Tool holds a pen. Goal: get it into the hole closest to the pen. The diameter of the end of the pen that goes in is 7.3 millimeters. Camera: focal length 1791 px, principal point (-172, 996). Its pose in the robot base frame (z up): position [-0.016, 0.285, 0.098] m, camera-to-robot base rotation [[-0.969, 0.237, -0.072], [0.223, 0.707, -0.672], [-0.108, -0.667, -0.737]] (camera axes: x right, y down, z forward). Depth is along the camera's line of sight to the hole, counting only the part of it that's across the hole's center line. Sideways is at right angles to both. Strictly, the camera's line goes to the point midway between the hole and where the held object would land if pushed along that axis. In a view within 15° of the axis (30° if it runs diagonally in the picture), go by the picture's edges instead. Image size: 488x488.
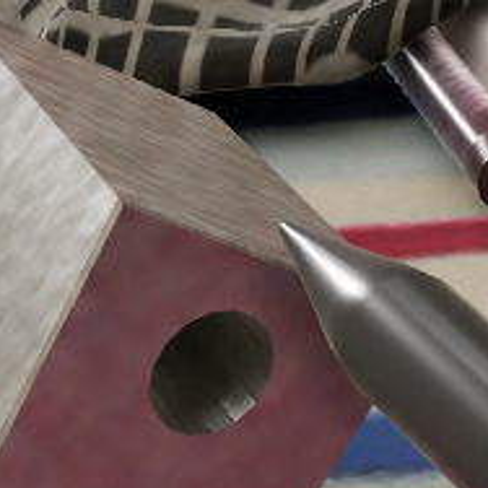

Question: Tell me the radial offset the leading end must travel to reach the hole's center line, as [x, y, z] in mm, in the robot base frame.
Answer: [4.4, 0.1, -9.5]

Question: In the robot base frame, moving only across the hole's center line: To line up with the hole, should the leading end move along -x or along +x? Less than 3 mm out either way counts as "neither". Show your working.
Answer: Move right ≈ -9.4 mm, along [-0.78, -0.01, 0.63]
Move to the far side ≈ 4.7 mm, along [-0.63, -0.01, -0.78]
x: -9.4 × -0.78 + 4.7 × -0.63 = 4.4 mm
Answer: +x

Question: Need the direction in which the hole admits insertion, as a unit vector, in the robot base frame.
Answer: [0.02, -1.00, 0.00]

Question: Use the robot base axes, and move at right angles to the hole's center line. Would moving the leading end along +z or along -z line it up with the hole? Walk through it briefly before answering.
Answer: Move right ≈ -9.4 mm, along [-0.78, -0.01, 0.63]
Move to the far side ≈ 4.7 mm, along [-0.63, -0.01, -0.78]
z: -9.4 × 0.63 + 4.7 × -0.78 = -9.6 mm
Answer: -z

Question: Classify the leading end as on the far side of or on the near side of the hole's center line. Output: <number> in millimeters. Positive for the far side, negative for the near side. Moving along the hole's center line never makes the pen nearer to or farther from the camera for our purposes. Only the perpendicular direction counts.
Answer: -4.7

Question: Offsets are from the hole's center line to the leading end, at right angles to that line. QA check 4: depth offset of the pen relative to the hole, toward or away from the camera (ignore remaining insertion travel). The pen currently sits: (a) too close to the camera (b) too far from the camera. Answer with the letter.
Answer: a

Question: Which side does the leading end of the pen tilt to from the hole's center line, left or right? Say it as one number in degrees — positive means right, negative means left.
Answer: -1

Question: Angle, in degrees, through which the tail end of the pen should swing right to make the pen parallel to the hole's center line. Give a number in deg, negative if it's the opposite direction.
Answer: -1
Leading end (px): (284, 228)
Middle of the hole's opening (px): (211, 374)
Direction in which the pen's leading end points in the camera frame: [-0.25, -0.69, 0.68]
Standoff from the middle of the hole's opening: 0.3 mm
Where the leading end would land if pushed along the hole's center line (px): (282, 225)
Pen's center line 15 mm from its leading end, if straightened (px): (386, 331)
